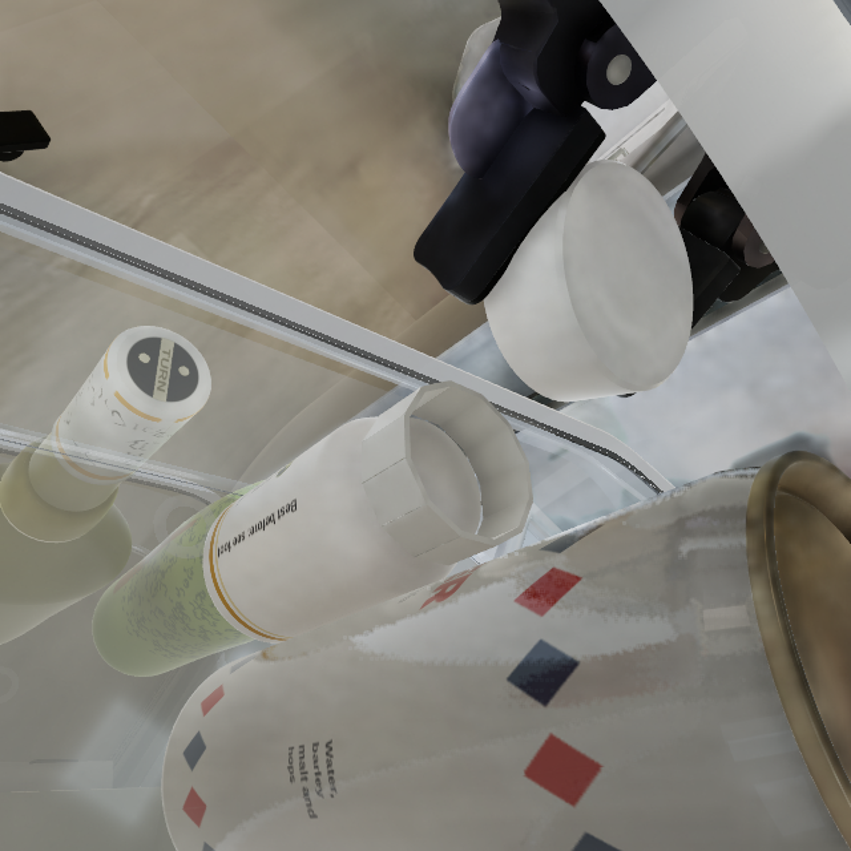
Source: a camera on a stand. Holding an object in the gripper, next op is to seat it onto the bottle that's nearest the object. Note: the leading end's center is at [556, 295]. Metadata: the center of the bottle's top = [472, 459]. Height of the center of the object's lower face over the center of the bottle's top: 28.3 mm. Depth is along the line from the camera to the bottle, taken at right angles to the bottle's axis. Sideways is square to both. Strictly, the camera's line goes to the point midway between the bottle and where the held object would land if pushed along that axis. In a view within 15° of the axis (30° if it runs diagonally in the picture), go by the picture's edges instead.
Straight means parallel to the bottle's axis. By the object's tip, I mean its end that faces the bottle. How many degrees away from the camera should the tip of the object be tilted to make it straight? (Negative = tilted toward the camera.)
-11°
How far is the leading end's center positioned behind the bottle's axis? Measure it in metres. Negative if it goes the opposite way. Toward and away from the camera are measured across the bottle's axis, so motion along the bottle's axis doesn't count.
0.017
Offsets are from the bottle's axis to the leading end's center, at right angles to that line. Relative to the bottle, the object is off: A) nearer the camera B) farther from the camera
B
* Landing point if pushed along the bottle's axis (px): [464, 358]
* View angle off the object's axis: 53°
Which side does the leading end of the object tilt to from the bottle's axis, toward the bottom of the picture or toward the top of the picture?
Up
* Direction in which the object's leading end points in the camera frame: [-0.64, 0.08, 0.76]
